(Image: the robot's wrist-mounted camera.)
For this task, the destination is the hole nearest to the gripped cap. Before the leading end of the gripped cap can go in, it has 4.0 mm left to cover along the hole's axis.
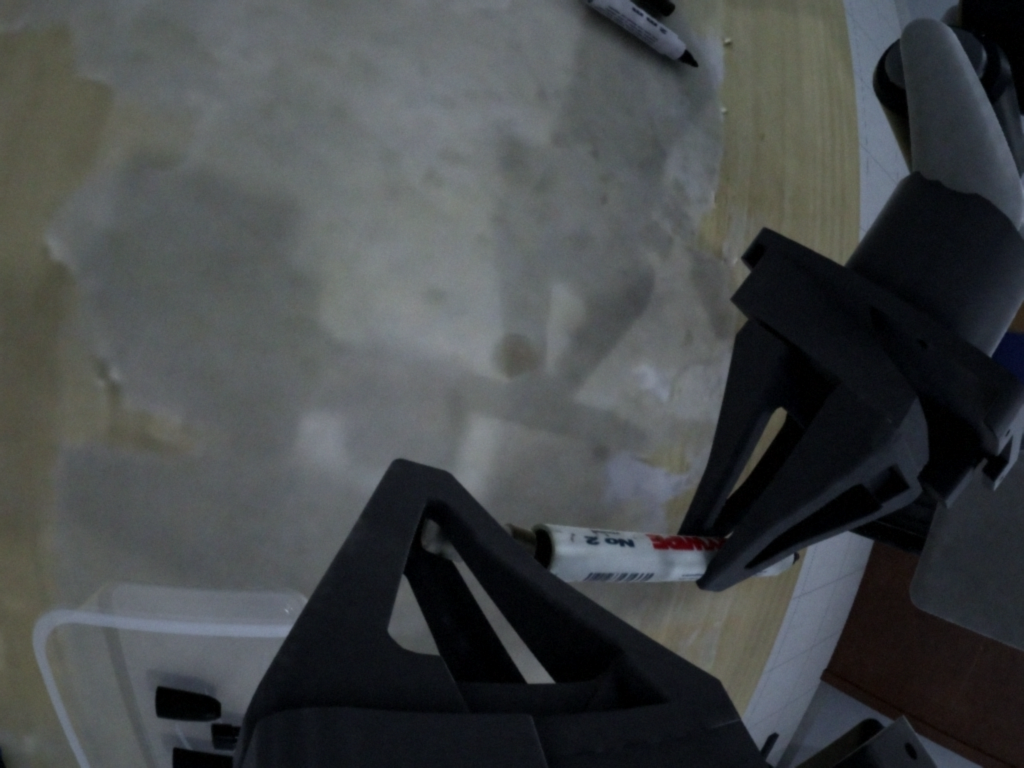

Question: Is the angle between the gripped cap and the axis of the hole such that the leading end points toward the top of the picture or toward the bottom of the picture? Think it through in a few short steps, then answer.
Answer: Leading end at (524, 552)
20 mm back along its center line: (449, 528)
If it were straight, that would be at (449, 545)
The difference has a component of 16.8 px toward the top of the picture
At about 4.34 px/mm, that's 16.8 / 4.34 = 3.9 mm
Its tail end leans asin(3.9 / 20) = 11° that way, so its leading end points toward the bottom of the picture
Answer: Down

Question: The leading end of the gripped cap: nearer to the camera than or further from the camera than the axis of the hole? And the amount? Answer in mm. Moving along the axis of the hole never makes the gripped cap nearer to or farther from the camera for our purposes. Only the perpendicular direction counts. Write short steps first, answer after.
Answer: Leading end at (524, 552), hole at (537, 552)
Gap along the axis ≈ 4.0 mm
Pushed straight in, it lands at (538, 553)
Its miss has a component of 0.8 px nearer to the camera
Scale that way ≈ 2.24 px/mm
Offset = 0.8 / 2.24 = 0.4 mm
Answer: Nearer, 0.4 mm

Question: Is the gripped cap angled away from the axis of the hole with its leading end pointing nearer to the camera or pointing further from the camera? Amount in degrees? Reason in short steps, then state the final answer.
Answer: If it were straight, the gripped cap would be seen about 58° from end-on
It's seen about 63° from end-on
Its tail end leans 63 - 58 = 5° further from the camera, so its leading end points nearer to the camera
Answer: Nearer, 5 deg
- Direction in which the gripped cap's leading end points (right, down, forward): [0.86, 0.39, 0.31]
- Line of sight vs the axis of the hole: 56 deg
